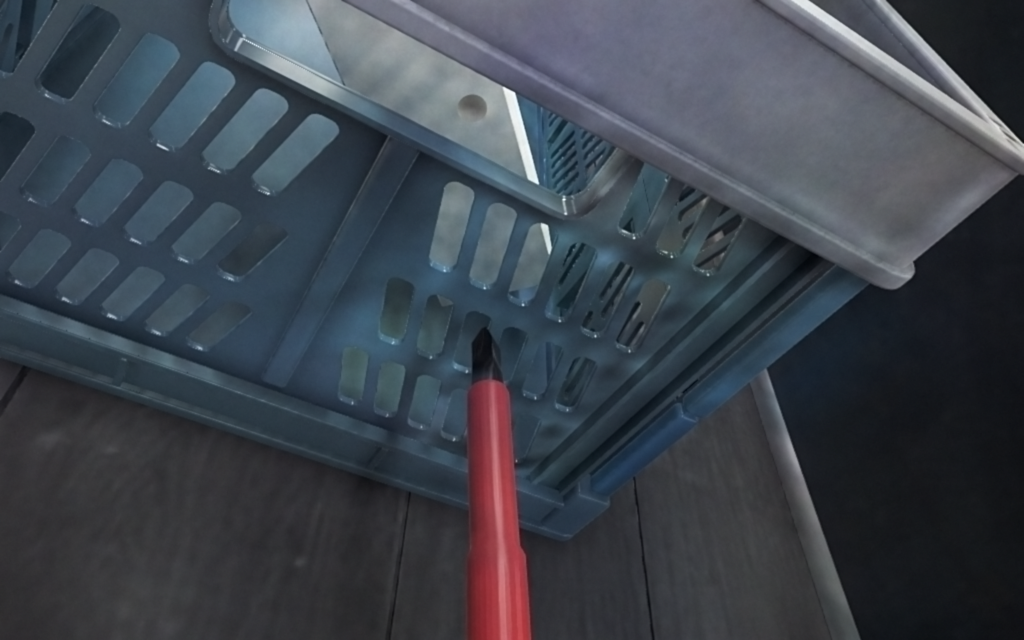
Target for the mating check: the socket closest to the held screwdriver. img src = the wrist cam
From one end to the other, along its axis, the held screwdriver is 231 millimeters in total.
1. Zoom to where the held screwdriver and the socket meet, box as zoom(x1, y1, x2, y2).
zoom(210, 0, 750, 540)
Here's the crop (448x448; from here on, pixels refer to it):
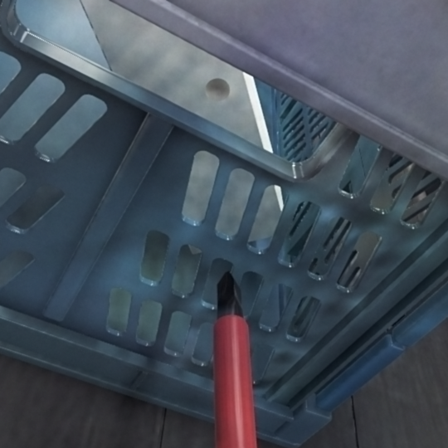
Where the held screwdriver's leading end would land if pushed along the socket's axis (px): (216, 83)
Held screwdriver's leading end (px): (228, 272)
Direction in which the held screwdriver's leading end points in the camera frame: [-0.06, -0.72, 0.69]
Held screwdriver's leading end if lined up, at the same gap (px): (229, 279)
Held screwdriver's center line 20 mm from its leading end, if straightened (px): (232, 342)
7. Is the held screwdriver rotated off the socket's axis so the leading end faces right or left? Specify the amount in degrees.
1 degree right
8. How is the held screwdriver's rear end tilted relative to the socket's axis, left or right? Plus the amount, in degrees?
1 degree left
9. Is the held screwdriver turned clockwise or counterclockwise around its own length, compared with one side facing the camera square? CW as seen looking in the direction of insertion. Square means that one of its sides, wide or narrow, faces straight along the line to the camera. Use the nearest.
Counterclockwise
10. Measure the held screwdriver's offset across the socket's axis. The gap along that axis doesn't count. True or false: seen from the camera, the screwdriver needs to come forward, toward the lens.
False
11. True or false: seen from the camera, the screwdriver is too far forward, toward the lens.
True
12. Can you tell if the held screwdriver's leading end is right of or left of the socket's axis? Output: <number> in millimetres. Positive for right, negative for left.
0
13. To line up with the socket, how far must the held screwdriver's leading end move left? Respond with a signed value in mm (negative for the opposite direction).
0
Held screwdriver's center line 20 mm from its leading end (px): (231, 343)
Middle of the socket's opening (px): (217, 90)
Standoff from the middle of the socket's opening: 84 mm
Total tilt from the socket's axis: 1 degree
